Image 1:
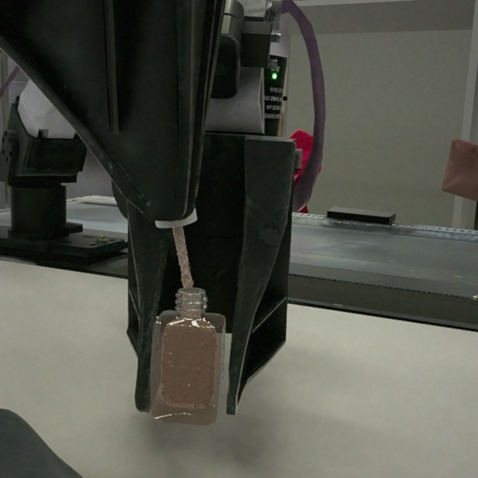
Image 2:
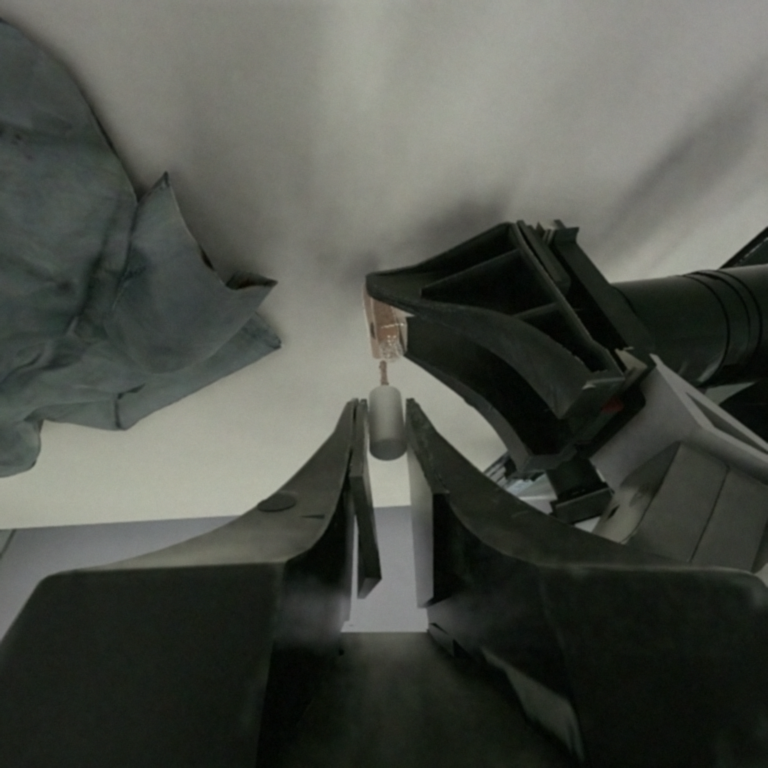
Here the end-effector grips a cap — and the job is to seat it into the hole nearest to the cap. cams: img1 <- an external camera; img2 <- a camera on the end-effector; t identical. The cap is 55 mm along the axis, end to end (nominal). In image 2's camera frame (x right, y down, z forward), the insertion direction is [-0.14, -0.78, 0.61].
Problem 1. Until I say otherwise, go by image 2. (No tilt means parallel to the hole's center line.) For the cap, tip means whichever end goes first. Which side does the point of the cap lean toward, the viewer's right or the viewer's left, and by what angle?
The viewer's right, 4°
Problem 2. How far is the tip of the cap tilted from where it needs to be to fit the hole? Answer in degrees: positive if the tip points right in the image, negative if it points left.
+4°
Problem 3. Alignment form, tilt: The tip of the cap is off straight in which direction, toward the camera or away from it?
The tip is off straight by 10° away from the camera.
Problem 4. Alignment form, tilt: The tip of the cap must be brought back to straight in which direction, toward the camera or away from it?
The tip must be brought back 10° toward the camera.
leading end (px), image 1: (189, 288)
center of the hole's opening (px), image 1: (191, 290)
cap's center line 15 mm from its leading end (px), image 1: (182, 249)
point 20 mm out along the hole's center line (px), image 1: (192, 238)
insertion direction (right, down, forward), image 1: [-0.04, 0.98, 0.18]
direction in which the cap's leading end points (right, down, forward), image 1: [0.14, 0.96, 0.25]
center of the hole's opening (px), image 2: (392, 357)
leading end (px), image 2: (382, 362)
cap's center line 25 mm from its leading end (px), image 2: (384, 397)
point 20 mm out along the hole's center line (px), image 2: (398, 388)
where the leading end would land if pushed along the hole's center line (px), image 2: (382, 359)
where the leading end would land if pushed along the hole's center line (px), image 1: (189, 294)
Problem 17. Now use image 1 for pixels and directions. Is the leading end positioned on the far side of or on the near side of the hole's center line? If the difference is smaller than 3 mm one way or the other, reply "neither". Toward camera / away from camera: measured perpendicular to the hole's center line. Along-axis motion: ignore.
near side
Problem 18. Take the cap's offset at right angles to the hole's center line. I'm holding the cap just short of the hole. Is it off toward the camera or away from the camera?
It's off toward the camera.
